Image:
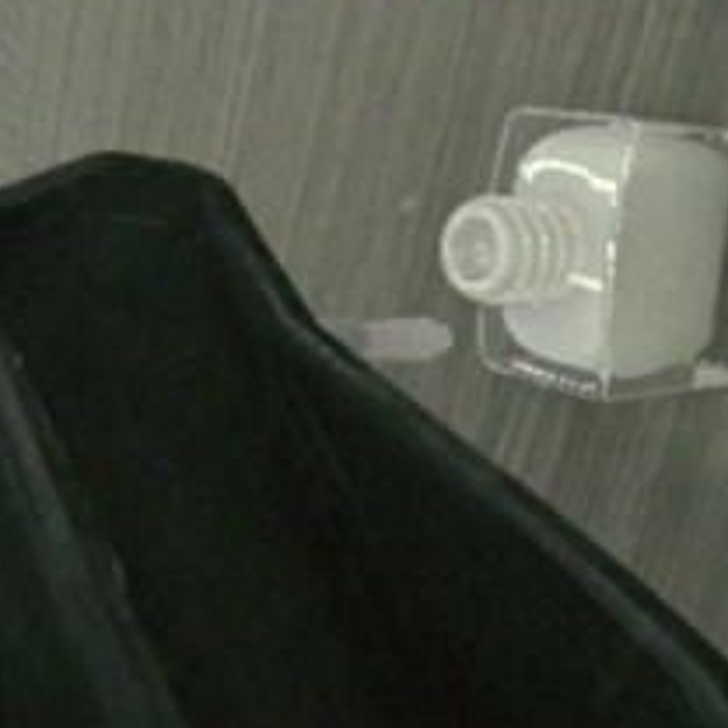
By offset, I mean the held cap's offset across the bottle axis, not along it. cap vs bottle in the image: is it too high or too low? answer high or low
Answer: low
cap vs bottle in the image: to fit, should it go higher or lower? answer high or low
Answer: high
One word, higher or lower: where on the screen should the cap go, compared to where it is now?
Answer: higher
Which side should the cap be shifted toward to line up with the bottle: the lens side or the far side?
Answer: the lens side
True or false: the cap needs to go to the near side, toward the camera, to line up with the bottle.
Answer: True
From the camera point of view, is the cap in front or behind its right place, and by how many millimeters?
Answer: Behind, 2 mm
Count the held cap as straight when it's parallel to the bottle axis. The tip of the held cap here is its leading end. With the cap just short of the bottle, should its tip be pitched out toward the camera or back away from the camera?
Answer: Back away from the camera
